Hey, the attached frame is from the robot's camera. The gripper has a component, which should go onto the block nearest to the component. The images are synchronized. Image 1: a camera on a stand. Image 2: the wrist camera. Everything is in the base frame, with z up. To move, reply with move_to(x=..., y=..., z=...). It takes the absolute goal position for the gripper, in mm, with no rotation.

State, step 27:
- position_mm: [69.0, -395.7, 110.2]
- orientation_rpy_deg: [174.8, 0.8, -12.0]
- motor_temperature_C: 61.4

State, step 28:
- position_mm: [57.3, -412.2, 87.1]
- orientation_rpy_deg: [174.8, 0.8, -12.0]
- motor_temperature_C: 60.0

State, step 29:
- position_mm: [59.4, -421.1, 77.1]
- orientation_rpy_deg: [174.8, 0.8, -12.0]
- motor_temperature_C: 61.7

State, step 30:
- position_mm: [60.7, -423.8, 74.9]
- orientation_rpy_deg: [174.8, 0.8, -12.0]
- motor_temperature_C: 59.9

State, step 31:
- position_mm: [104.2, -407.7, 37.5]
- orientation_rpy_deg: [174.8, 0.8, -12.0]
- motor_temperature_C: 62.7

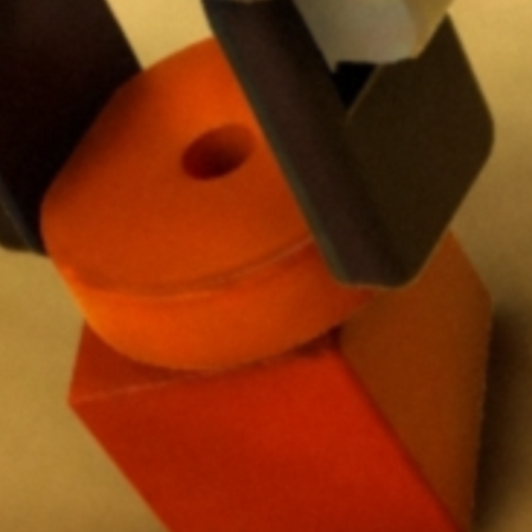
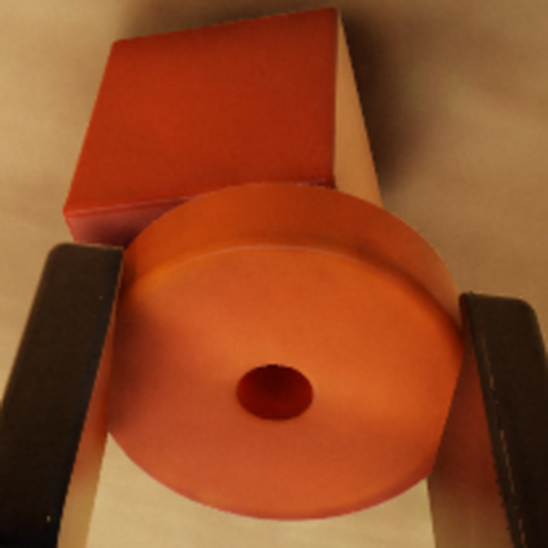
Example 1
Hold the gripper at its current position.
move_to(x=104.2, y=-407.7, z=37.5)
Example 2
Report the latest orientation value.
[174.8, 0.8, -12.0]
